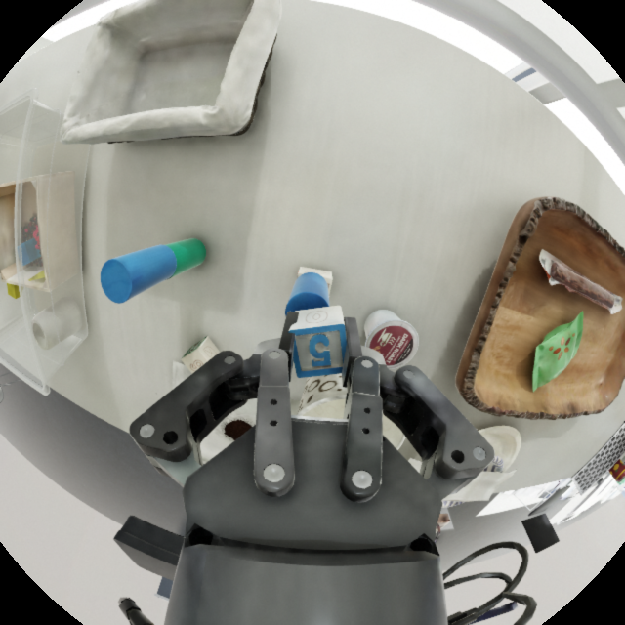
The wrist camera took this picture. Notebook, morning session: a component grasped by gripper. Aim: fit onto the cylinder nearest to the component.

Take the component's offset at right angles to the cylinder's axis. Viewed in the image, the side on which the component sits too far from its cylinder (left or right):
Right
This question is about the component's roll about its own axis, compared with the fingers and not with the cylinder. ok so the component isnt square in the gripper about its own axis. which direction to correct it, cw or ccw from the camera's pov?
cw
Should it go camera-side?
Yes.
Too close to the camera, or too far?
Too far.
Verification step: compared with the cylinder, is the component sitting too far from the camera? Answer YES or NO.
YES
